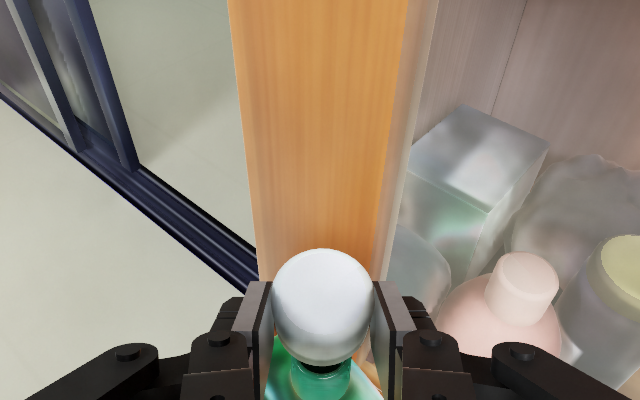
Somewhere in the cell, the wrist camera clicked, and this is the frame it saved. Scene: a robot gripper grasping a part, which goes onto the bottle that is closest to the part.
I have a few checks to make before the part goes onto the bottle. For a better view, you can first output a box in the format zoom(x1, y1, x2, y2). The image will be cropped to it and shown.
zoom(200, 220, 380, 400)
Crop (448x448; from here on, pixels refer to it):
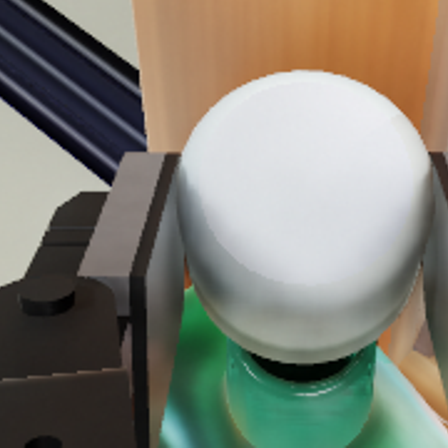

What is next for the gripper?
Tilt the part's upper end 13° away from the viewer, pivoting on its leading end. Then guide it straight on.
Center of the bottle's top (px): (302, 323)
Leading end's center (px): (303, 245)
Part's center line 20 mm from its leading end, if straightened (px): (306, 157)
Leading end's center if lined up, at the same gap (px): (305, 245)
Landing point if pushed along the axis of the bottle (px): (300, 322)
